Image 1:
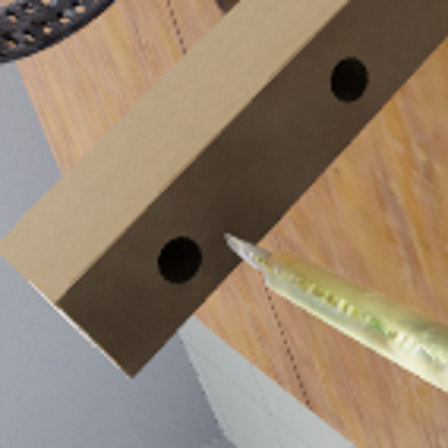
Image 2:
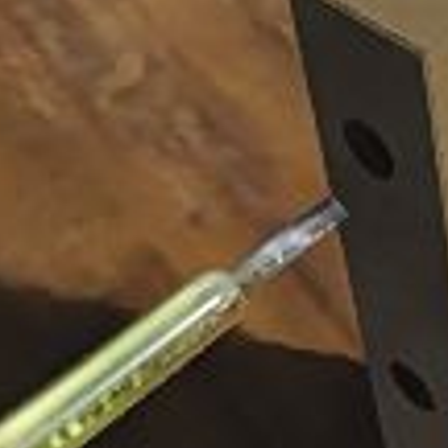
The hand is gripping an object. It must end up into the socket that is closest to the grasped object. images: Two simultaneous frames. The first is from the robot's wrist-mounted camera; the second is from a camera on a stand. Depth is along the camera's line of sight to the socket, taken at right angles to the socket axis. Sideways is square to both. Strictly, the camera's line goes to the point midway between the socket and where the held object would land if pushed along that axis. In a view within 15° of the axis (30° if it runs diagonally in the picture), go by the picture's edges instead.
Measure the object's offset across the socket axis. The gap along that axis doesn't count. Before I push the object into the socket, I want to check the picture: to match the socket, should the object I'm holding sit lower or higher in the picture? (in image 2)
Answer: higher
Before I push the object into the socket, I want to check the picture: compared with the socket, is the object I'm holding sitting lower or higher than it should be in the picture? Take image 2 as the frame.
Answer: lower
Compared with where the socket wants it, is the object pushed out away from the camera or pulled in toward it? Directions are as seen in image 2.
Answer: Pushed out
